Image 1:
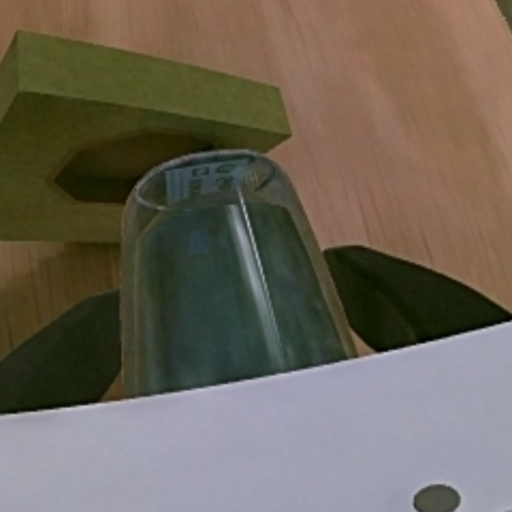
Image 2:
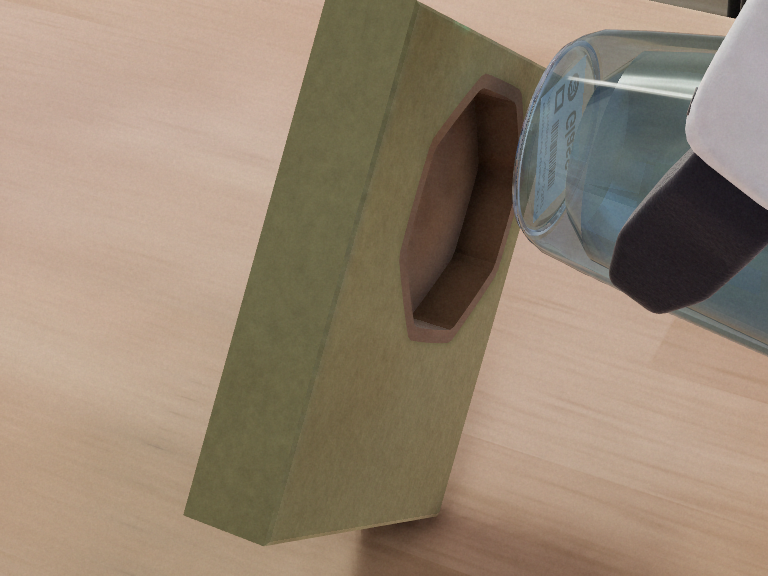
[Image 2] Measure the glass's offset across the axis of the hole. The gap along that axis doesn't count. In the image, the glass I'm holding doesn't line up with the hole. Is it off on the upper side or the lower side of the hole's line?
upper

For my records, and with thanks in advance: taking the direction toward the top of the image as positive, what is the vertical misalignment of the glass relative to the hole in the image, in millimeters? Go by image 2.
+22.0 mm

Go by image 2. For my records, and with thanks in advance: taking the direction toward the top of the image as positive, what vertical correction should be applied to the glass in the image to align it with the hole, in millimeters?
-22.0 mm

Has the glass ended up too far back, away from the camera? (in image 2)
Yes

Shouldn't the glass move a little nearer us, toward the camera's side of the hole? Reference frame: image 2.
Yes
